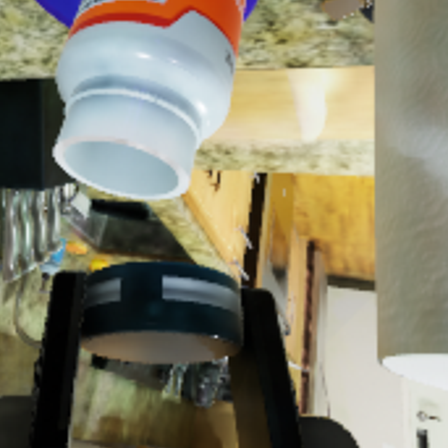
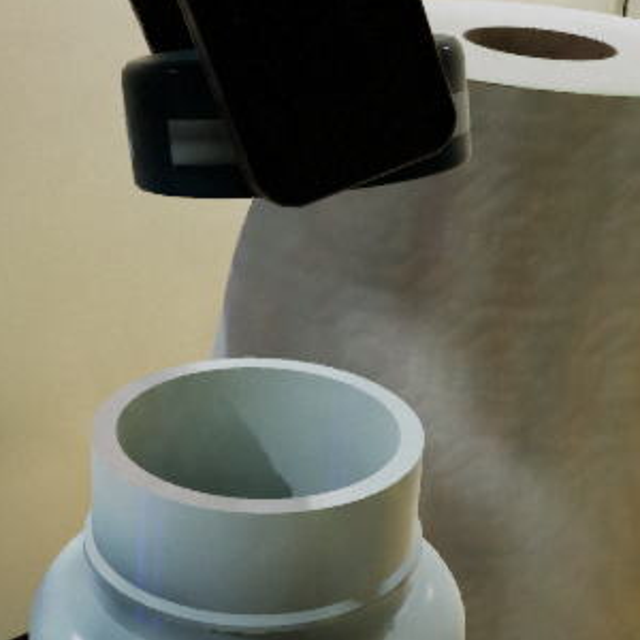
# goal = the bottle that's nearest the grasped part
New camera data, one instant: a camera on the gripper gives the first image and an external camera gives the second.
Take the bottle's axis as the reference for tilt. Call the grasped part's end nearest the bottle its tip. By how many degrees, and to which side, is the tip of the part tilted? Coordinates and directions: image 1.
10° to the left

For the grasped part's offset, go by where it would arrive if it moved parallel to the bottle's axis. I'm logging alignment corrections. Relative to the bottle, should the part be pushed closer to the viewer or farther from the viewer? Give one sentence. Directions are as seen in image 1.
It should be pushed closer to the viewer.

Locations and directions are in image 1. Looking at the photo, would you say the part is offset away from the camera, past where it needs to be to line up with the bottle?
Yes

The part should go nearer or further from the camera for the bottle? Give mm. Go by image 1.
Nearer, 7.9 mm.

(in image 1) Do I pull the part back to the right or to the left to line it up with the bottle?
left

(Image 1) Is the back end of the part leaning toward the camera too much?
Yes
